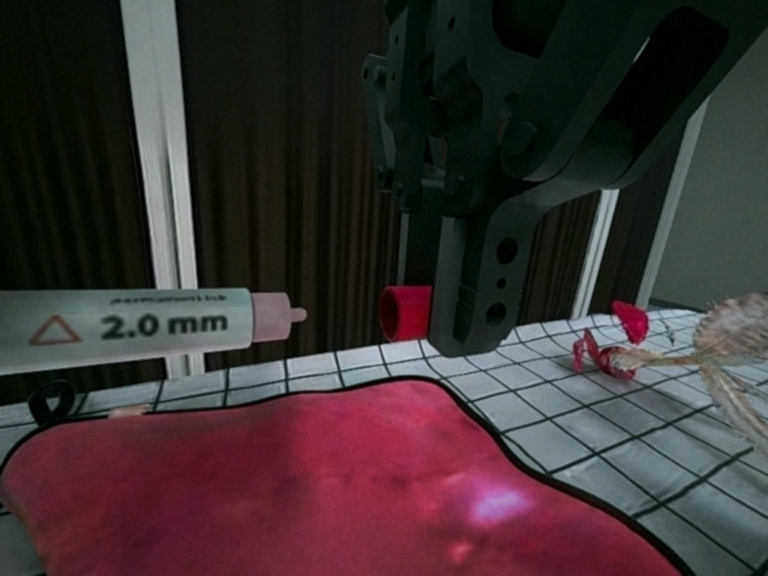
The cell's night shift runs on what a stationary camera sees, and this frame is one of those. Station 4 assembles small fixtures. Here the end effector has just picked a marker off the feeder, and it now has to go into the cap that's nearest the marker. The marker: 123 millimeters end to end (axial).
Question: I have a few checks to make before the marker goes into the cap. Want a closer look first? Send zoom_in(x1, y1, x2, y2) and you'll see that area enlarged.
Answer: zoom_in(40, 60, 450, 470)
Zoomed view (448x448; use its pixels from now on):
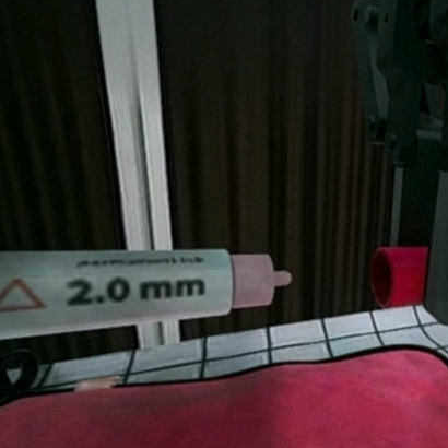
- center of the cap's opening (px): (381, 278)
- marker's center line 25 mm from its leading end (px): (178, 284)
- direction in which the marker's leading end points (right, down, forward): [0.84, -0.01, 0.54]
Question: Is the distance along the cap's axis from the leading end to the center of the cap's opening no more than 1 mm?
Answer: no
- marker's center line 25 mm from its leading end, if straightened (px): (180, 285)
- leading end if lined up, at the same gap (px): (294, 284)
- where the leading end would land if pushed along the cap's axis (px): (373, 272)
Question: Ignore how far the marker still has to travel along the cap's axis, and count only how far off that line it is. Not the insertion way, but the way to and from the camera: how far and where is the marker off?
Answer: 5 mm too far from the camera
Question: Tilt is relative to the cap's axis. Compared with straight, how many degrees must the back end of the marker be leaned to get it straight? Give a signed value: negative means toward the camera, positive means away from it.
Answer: +12°
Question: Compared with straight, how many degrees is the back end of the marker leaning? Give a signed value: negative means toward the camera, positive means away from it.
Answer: -12°
